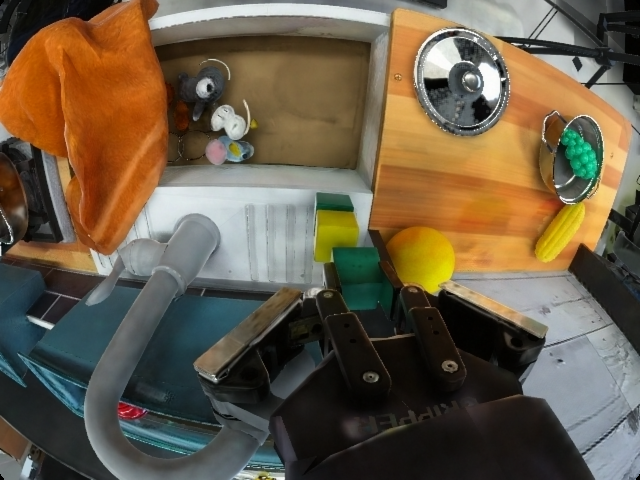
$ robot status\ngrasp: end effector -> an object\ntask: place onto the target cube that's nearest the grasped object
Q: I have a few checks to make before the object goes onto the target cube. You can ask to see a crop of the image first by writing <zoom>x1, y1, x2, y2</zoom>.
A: <zoom>280, 190, 410, 320</zoom>
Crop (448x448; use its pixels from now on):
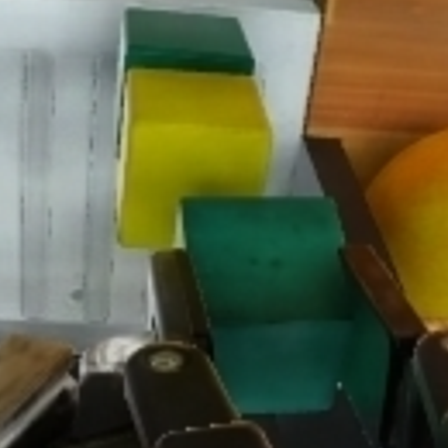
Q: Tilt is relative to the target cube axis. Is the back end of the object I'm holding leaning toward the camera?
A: No.
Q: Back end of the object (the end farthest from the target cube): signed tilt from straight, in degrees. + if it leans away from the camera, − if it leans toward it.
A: 14°
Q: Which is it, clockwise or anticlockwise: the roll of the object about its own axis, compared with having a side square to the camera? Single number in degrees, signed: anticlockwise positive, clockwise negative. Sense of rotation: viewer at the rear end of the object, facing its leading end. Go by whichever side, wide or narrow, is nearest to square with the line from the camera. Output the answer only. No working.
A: -14
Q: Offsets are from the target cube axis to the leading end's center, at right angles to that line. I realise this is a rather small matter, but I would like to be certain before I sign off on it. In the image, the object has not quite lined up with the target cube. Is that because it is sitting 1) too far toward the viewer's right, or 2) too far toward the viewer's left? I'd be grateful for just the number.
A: 1
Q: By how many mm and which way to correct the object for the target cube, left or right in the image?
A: 8.3 mm left
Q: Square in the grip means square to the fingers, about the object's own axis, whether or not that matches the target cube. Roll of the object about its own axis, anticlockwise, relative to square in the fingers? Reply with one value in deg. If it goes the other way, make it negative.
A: -2
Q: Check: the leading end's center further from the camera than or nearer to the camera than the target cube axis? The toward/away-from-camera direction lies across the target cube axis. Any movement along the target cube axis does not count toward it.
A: Further
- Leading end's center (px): (246, 248)
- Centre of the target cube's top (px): (194, 194)
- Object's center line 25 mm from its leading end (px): (264, 352)
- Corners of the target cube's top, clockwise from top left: (128, 126), (275, 135), (253, 257), (118, 250)
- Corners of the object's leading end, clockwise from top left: (179, 195), (333, 195), (305, 293), (167, 295)
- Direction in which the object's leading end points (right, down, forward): [-0.05, -0.69, 0.72]
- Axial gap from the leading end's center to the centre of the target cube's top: 12.1 mm
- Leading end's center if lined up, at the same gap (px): (199, 227)
